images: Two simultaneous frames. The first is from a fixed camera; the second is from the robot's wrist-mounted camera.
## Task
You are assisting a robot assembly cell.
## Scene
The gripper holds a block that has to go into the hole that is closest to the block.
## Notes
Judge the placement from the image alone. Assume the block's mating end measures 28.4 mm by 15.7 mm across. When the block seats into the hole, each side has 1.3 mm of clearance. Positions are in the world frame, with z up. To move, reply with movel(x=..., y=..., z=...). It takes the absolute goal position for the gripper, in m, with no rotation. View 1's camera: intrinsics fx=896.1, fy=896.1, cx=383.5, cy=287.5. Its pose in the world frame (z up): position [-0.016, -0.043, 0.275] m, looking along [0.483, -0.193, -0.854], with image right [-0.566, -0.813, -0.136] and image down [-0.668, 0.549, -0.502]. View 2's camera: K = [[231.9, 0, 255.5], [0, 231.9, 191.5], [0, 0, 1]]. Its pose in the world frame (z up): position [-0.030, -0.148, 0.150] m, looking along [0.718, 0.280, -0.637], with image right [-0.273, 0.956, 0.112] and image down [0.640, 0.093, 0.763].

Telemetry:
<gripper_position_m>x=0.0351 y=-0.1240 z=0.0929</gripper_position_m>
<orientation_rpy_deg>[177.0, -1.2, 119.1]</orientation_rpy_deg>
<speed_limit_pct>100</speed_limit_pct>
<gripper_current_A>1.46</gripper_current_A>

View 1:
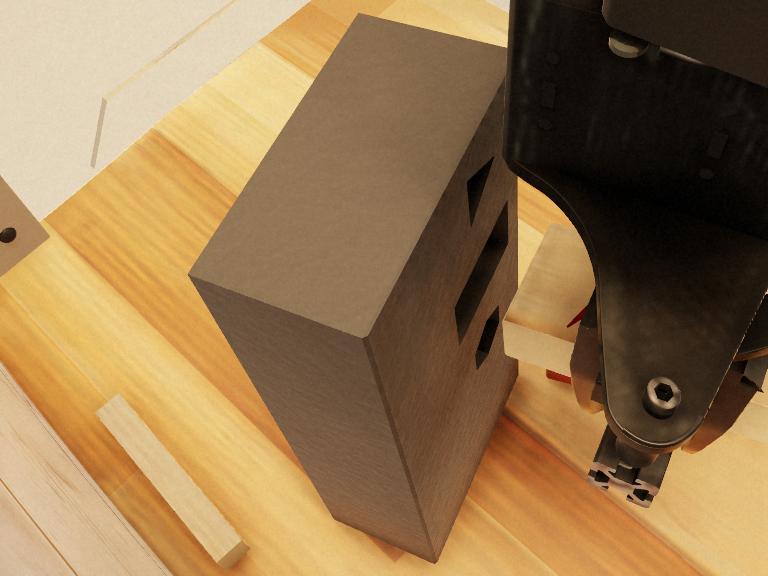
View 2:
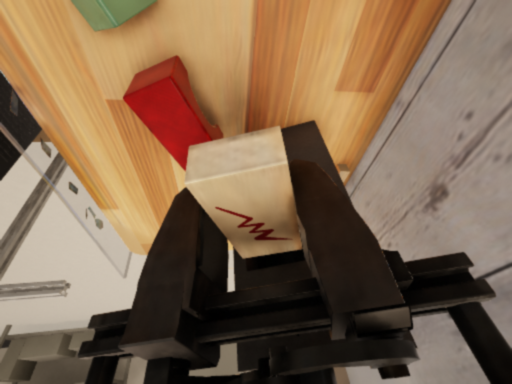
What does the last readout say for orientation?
[177.0, -1.2, 119.1]
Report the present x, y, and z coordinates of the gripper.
x=0.0351 y=-0.1240 z=0.0929
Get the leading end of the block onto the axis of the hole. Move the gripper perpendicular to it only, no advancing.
movel(x=0.0352, y=-0.1241, z=0.0929)
